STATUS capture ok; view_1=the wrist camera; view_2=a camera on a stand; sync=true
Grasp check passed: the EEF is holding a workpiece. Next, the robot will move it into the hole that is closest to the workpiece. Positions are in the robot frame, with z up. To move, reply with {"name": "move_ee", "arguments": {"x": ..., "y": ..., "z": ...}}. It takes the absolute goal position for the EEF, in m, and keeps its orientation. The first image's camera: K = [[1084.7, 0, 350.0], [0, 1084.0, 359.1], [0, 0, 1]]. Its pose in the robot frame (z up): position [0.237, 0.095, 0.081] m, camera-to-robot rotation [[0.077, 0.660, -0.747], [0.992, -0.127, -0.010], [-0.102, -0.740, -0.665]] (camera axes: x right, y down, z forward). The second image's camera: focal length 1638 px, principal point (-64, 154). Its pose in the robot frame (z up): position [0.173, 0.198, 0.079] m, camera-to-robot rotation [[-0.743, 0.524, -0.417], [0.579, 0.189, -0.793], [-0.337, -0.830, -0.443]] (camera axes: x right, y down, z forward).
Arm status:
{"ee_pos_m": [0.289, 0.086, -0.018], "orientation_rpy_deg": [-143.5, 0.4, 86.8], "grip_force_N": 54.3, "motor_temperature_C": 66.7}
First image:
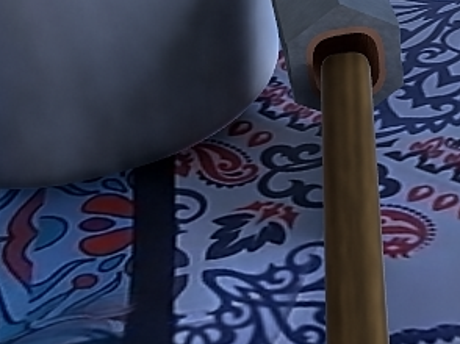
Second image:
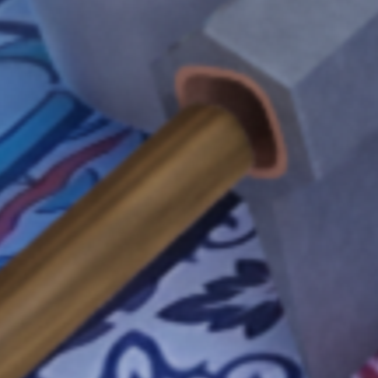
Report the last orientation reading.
[-143.5, 0.4, 86.8]
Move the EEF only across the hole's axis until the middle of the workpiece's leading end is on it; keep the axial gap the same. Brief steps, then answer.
Now at [0.289, 0.086, -0.018]
Move by [0.000, 0.000, 0.001]
x: 0.289 + 0.000 = 0.289
y: 0.086 + 0.000 = 0.086
z: -0.018 + 0.001 = -0.017
Answer: {"name": "move_ee", "arguments": {"x": 0.289, "y": 0.086, "z": -0.017}}
